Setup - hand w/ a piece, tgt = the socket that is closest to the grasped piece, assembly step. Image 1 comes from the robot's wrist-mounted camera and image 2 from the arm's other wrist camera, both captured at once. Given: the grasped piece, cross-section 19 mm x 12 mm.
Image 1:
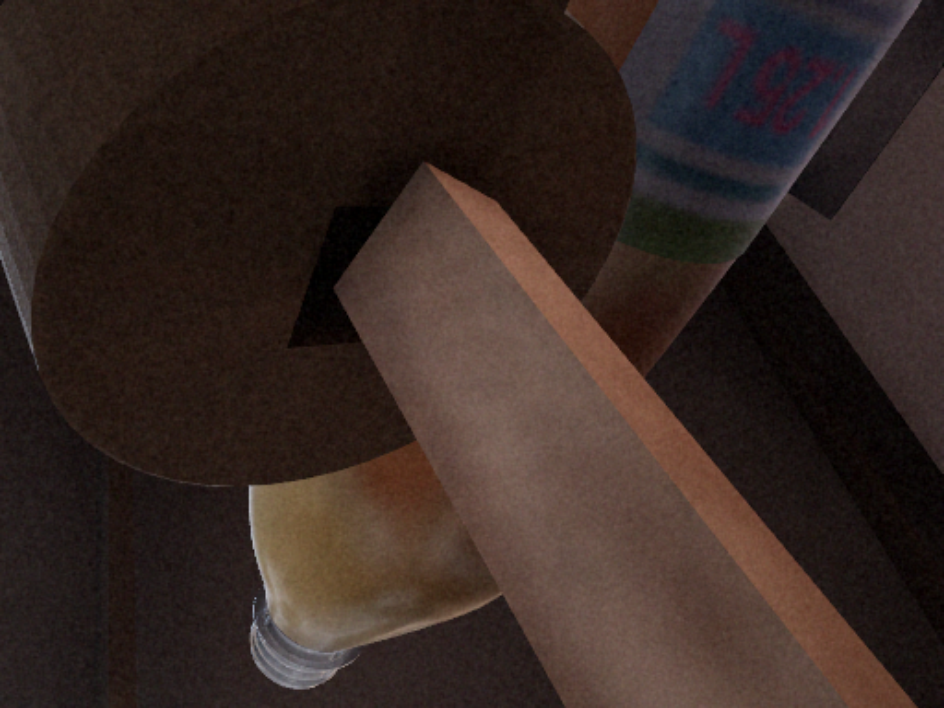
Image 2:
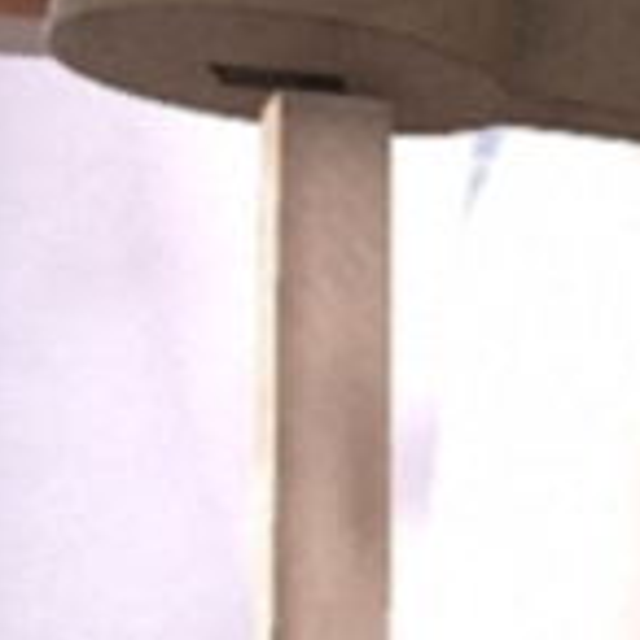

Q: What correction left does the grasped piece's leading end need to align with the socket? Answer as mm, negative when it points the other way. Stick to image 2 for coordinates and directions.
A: 8
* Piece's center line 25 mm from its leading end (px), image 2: (324, 247)
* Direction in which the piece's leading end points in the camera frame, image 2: [0.01, -1.00, 0.02]
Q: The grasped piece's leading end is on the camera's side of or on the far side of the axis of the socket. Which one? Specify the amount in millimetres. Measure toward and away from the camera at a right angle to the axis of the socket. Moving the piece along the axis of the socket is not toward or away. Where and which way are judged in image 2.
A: 2 mm to the far side
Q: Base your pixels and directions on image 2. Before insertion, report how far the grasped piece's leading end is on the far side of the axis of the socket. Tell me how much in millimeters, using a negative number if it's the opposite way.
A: 2
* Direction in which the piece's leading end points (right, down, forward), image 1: [-0.39, -0.58, 0.71]
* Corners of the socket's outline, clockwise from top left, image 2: (205, 62), (344, 76), (351, 99), (223, 85)
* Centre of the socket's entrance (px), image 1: (366, 278)
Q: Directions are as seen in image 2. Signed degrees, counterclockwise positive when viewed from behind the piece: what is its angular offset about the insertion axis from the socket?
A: -21
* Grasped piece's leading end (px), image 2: (325, 106)
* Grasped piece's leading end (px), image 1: (415, 244)
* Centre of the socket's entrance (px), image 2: (280, 81)
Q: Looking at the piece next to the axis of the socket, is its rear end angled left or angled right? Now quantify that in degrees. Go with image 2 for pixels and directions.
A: 7 degrees right
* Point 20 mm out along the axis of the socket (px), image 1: (436, 391)
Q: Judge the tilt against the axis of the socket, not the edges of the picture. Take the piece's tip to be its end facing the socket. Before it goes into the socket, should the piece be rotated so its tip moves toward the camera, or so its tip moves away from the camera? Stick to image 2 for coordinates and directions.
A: It should be rotated so its tip moves toward the camera.
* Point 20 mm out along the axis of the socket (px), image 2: (263, 195)
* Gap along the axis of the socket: 3 mm
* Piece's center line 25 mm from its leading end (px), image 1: (499, 366)
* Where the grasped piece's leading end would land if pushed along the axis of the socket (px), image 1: (404, 229)
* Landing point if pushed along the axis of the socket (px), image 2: (328, 90)
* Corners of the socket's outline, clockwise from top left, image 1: (335, 205), (448, 205), (392, 339), (286, 348)
